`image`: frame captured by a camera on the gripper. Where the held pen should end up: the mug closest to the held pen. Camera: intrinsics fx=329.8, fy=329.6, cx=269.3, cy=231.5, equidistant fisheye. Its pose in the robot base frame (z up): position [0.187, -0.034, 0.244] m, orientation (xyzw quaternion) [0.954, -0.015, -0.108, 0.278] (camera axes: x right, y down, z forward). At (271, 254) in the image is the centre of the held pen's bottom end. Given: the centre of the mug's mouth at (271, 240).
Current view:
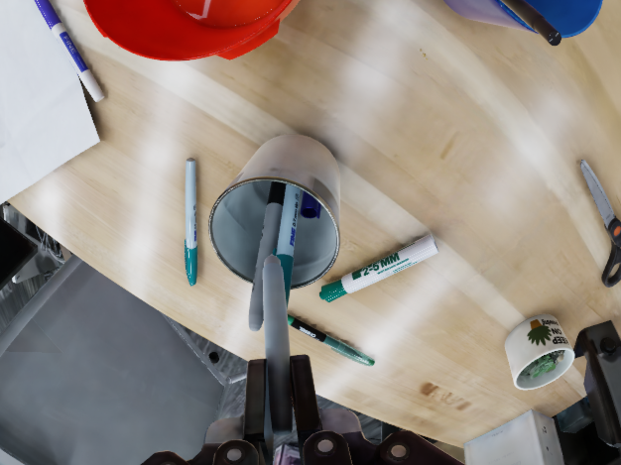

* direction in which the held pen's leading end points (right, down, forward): [-0.03, -0.52, 0.85]
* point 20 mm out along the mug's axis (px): (264, 262)
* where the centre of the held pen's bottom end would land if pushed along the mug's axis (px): (273, 248)
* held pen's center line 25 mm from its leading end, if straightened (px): (261, 284)
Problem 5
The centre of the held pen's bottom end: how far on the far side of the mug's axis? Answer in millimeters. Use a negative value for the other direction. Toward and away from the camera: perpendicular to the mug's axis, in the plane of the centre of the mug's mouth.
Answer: 4.5
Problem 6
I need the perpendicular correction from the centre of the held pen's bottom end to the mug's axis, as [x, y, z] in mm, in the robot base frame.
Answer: [-0.6, 5.0, 0.0]
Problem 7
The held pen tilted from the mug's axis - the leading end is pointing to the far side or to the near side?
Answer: far side
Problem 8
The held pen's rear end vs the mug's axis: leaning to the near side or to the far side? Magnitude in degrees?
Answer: 5 degrees to the near side
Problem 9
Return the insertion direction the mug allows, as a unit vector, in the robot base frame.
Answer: [0.00, 0.00, -1.00]
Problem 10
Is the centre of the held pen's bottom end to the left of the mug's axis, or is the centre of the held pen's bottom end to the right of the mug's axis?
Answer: right
